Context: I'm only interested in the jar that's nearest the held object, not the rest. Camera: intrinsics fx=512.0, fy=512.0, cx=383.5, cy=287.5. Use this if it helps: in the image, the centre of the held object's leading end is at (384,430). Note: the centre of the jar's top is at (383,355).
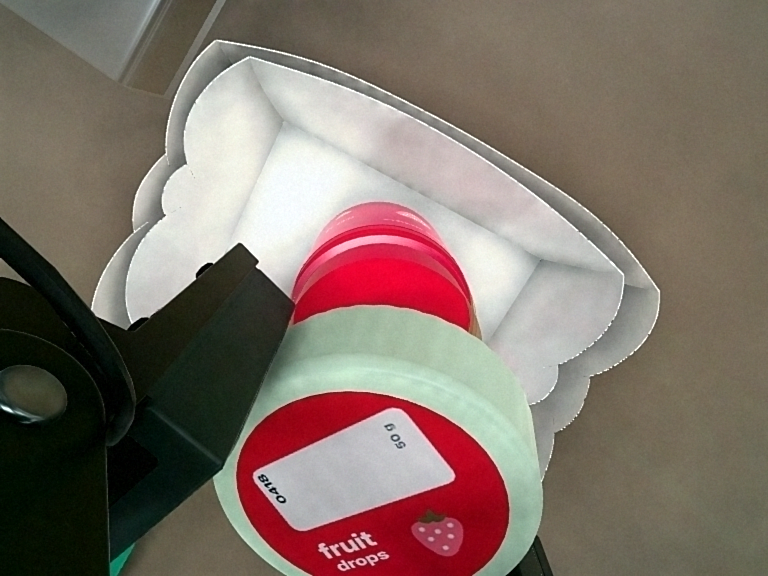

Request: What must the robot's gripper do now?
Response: Swing the held object's back end 11 degrees right and 8 degrees to the near side, pivoting on its leading end. Move the held object 4.4 mm to the near side. Then slide it straight on.
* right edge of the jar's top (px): (483,349)
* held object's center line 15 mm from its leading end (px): (371,491)
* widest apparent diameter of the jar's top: 201 px
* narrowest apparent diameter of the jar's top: 184 px
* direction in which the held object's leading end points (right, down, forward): [0.15, -0.43, 0.89]
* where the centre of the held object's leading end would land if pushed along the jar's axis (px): (381,372)
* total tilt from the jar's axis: 13 degrees
